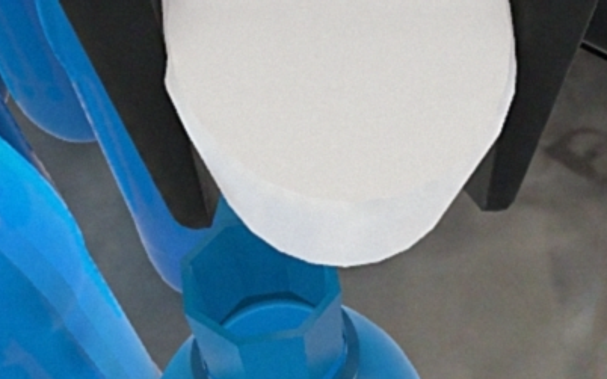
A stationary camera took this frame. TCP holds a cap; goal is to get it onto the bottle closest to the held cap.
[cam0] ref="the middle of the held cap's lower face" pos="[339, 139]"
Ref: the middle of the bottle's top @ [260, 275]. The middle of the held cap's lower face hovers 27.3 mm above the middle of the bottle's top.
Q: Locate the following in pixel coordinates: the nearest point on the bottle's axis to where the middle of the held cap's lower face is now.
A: [232, 141]
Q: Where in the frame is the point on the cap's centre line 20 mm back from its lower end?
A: [343, 56]
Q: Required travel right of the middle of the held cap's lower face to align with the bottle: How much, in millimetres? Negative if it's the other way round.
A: -12.6
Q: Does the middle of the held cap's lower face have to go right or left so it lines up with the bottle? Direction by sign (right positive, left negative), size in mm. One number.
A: -12.6
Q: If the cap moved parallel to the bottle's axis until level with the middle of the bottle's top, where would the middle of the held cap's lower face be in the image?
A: [341, 271]
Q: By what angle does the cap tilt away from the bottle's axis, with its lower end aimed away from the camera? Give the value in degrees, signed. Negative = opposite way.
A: 26
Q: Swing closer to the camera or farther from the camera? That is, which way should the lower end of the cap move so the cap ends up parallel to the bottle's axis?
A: closer
